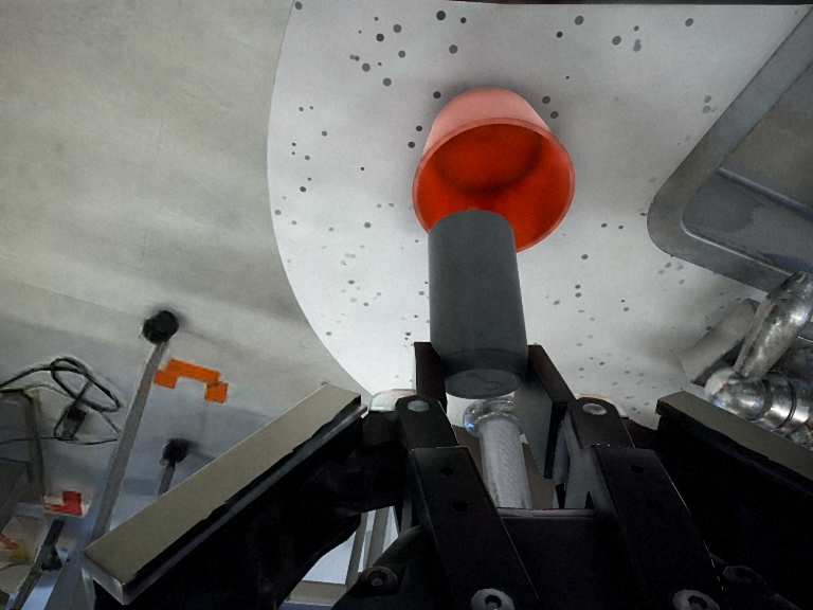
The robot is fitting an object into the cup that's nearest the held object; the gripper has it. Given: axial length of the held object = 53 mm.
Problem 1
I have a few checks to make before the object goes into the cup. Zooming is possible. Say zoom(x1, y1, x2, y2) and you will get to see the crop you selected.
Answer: zoom(290, 0, 670, 380)
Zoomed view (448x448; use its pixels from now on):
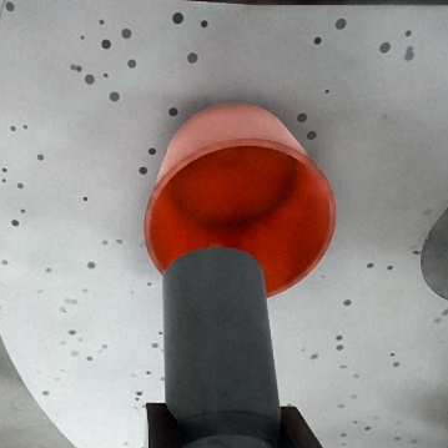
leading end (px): [211, 274]
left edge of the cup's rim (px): [151, 243]
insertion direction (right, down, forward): [0.03, -0.69, 0.72]
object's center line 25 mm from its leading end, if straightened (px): [217, 334]
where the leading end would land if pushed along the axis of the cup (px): [207, 230]
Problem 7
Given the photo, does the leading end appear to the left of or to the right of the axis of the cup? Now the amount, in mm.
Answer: left, 9 mm
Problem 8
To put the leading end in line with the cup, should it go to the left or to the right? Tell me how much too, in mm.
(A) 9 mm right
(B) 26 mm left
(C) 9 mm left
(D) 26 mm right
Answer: A
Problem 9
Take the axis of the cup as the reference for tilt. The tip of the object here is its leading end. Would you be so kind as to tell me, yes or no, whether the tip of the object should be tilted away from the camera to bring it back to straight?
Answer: Yes
